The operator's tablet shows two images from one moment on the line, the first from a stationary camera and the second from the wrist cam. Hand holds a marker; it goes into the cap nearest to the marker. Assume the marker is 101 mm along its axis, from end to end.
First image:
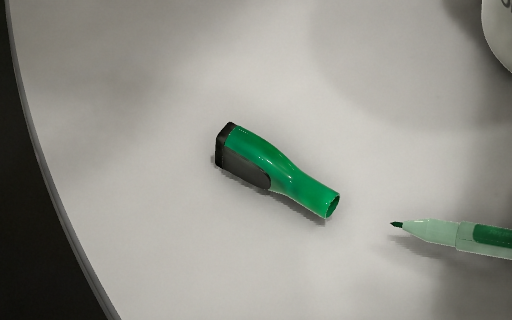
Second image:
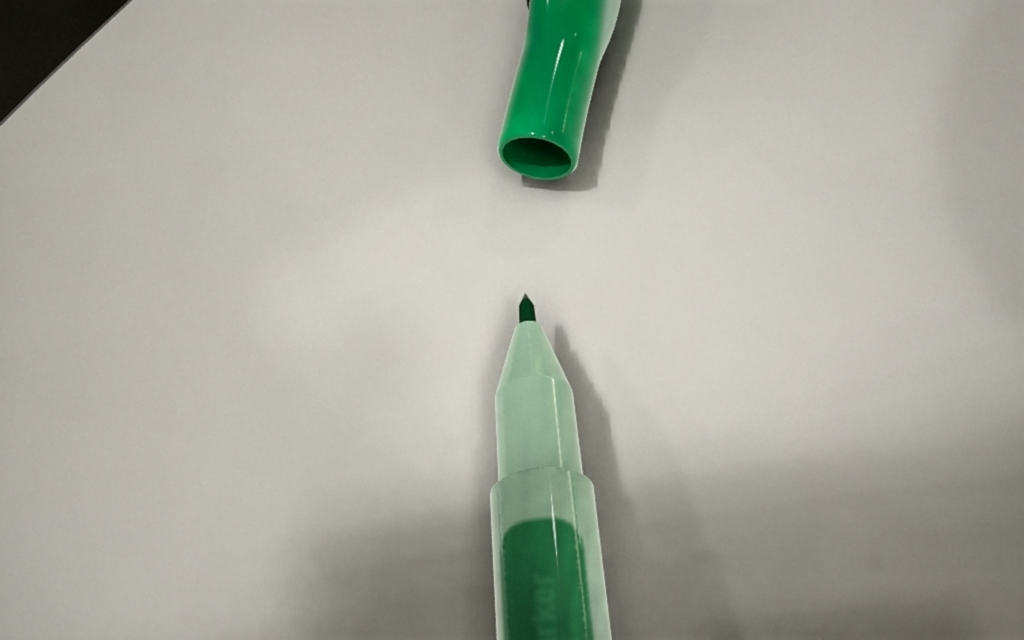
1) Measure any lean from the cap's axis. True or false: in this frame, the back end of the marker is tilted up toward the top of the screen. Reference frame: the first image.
True

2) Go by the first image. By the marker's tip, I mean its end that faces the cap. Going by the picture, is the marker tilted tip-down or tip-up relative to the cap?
tip-down

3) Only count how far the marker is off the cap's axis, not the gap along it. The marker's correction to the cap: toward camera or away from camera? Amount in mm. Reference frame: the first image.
Away from camera, 1.7 mm.

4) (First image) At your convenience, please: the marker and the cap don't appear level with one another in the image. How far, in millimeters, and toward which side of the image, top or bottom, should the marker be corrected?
Toward the bottom, 4.9 mm
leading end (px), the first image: [389, 223]
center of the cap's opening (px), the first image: [332, 206]
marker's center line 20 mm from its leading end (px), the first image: [445, 232]
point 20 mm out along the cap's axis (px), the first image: [380, 234]
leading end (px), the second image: [525, 292]
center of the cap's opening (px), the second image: [536, 158]
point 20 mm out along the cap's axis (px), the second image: [506, 297]
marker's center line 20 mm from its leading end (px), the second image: [538, 446]
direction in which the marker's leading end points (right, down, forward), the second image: [-0.06, -0.81, 0.59]
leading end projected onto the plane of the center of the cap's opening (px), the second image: [557, 141]
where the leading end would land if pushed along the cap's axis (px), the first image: [338, 193]

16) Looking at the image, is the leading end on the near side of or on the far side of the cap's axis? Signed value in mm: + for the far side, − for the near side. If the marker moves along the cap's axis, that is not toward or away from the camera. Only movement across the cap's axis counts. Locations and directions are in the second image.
-4.7

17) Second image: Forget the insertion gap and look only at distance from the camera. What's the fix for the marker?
Move it away from the camera.

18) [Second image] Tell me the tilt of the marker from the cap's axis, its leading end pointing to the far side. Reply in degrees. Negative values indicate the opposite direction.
15

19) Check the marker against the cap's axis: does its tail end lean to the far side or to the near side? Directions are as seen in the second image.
near side
